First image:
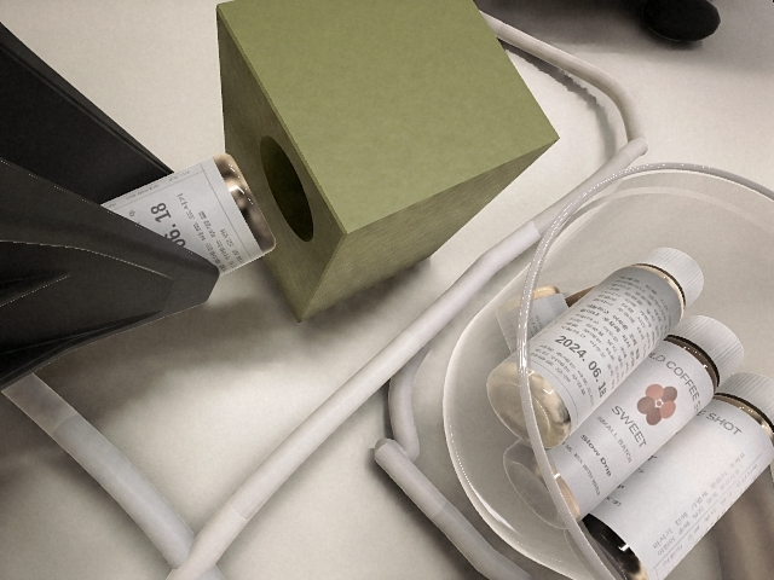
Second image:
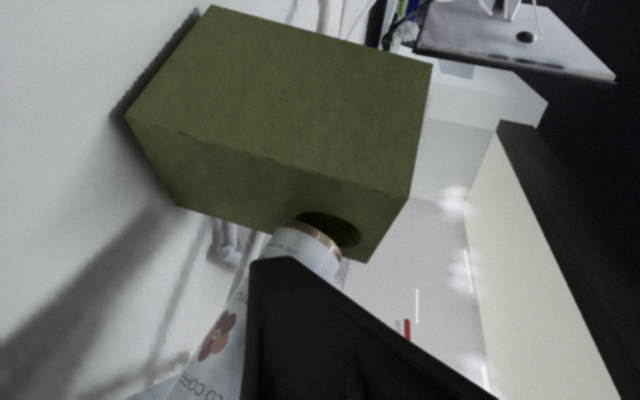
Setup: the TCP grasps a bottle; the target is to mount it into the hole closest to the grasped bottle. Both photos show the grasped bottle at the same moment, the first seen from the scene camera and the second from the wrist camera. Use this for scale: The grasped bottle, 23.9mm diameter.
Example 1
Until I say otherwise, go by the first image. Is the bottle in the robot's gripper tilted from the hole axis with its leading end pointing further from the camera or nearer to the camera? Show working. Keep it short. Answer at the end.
If it were straight, the bottle would be seen about 78° from end-on
It's seen about 89° from end-on
Its tail end leans 89 - 78 = 11° further from the camera, so its leading end points nearer to the camera
So: nearer
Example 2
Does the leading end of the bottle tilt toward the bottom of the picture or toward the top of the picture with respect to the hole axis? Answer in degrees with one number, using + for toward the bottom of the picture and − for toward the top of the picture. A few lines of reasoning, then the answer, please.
Leading end at (254, 200)
10 mm back along its center line: (213, 219)
If it were straight, that would be at (212, 216)
The difference has a component of 2.9 px toward the bottom of the picture
At about 4.73 px/mm, that's 2.9 / 4.73 = 0.6 mm
Its tail end leans asin(0.6 / 10) = 3° that way, so its leading end points toward the top of the picture
So: -3
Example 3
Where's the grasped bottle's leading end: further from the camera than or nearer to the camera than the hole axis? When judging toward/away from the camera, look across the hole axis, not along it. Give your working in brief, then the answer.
The first image: leading end at (254, 200), hole at (285, 190)
The second image: leading end at (311, 240), hole at (327, 230)
Let g be the gap along the axis, d the offset away from the first image's camera, and s the offset downward in the first image
s ≈ -0.6 mm
In the first image it looks 7.3 mm out along the axis: 0.96 g + 0.27 d = 7.3
In the second image it looks -4.0 mm across the axis (right is positive): -0.93 d - 0.37 s = -4.0
Solving: g = 6.3 mm, d = 4.5 mm
So: further
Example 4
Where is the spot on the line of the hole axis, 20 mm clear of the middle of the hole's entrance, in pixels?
(198, 224)
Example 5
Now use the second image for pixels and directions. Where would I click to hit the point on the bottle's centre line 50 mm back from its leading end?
(222, 391)
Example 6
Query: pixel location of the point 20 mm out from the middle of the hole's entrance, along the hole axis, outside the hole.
(310, 285)
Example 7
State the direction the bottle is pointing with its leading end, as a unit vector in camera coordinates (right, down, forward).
[0.46, -0.74, 0.49]
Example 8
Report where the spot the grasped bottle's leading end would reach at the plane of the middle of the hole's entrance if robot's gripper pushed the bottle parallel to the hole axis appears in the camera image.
(317, 224)
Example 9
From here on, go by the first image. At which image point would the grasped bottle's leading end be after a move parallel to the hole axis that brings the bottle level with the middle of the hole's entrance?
(279, 190)
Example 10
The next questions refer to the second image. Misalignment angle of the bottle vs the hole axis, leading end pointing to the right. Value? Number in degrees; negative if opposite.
12
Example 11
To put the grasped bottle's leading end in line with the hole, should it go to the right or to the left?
right
